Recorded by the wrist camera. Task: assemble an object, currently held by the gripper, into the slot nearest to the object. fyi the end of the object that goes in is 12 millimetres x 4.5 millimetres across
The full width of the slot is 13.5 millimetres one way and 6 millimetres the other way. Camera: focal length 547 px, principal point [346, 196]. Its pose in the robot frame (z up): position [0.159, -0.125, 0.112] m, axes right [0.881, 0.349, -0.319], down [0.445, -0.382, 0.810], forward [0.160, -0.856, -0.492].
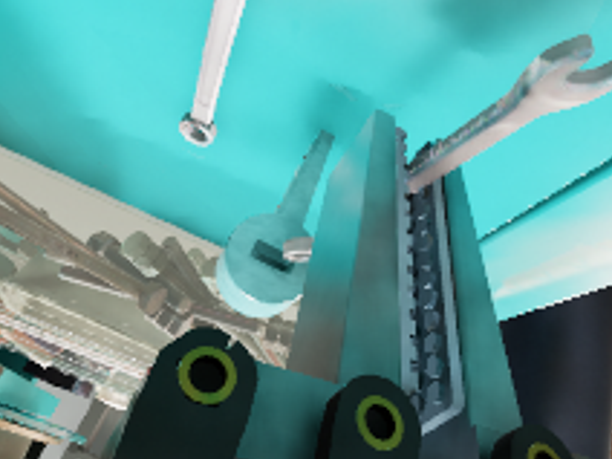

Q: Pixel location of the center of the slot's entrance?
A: [273, 256]

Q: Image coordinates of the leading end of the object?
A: [296, 253]

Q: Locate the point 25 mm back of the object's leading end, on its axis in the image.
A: [328, 232]

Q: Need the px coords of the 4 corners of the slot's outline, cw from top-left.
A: [256, 238], [297, 257], [289, 275], [248, 256]

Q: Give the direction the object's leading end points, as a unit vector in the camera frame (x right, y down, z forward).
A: [-0.41, 0.32, 0.85]

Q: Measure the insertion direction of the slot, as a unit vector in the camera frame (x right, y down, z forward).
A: [-0.35, 0.38, 0.86]

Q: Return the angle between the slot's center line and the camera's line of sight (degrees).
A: 21

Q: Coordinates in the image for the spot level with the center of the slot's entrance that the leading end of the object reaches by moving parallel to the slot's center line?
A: [295, 255]

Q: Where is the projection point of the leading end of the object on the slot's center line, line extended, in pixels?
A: [274, 255]

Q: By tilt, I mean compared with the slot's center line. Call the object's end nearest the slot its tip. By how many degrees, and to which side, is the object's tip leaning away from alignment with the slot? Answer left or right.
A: 4 degrees, left

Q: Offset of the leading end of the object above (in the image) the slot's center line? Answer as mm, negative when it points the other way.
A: 1.4

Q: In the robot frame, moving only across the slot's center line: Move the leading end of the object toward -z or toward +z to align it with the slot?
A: +z

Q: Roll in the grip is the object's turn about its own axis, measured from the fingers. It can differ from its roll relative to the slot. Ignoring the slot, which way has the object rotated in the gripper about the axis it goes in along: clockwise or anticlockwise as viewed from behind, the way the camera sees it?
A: anticlockwise

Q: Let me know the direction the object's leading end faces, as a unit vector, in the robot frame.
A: [-0.09, -1.00, -0.03]

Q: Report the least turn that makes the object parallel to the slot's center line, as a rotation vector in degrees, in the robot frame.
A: [-2, 0, 5]

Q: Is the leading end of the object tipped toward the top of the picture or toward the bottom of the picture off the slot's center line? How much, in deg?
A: 3° up

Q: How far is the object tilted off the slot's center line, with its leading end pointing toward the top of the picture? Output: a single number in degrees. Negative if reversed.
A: 3

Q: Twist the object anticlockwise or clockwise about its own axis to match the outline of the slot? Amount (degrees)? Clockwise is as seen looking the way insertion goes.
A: 25° clockwise

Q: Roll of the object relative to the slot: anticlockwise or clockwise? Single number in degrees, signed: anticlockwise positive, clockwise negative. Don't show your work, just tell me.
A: 25

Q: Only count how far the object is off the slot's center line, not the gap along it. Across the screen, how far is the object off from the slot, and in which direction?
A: 6.9 mm to the right

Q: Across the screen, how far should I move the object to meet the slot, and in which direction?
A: 6.9 mm to the left
